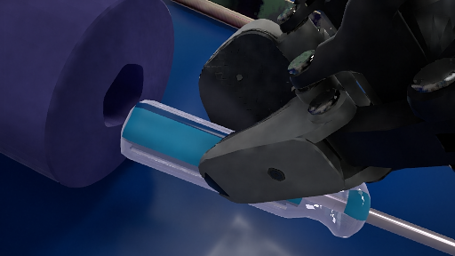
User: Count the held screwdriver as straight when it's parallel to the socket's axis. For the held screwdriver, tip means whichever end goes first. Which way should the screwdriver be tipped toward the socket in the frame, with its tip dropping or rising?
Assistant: rising
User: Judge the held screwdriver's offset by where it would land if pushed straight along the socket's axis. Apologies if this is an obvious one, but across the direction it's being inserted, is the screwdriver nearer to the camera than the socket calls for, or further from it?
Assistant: further
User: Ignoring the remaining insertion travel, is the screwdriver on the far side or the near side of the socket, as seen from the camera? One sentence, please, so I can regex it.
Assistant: It is on the far side.
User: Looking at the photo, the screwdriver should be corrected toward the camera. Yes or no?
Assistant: Yes
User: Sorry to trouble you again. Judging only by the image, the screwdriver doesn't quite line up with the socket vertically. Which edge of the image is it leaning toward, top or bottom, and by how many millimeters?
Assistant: Bottom, 8.7 mm
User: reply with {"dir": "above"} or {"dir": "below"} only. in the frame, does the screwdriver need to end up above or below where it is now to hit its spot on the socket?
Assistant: {"dir": "above"}
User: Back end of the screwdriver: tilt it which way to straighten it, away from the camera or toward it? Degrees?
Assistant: Toward the camera, 8°
